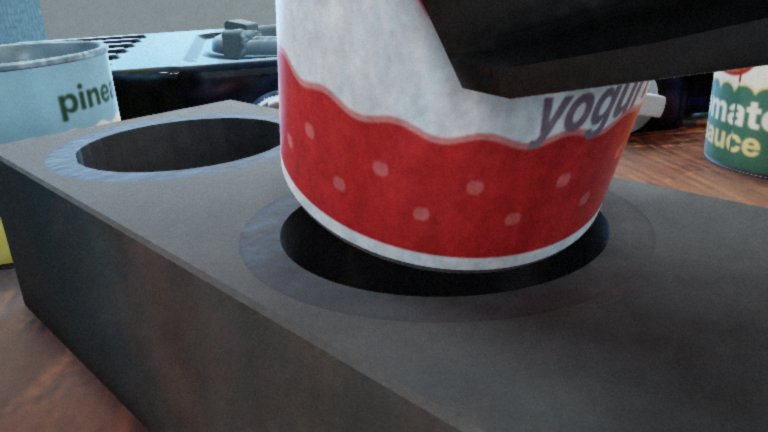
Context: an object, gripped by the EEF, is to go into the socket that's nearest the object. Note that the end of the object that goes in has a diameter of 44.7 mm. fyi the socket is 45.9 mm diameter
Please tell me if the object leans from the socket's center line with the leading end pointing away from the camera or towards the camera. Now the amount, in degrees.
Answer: away, 19°

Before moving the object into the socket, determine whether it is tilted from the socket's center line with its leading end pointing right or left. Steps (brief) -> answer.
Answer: Leading end at (440,163)
10 mm back along its center line: (451,100)
If it were straight, that would be at (439,91)
The difference has a component of 11.7 px right
At about 7.62 px/mm, that's 11.7 / 7.62 = 1.5 mm
Its back end leans asin(1.5 / 10) = 9° that way, so its leading end points left
=> left
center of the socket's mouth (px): (441,220)
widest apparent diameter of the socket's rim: 329 px
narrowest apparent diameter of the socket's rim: 124 px
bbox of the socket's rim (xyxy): [281, 172, 609, 296]
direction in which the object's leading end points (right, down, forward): [-0.08, 0.75, 0.65]
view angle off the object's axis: 55°
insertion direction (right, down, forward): [0.05, 0.93, 0.36]
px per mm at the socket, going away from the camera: 2.6
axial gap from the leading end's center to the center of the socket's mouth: 8.4 mm
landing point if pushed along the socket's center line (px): (441,219)
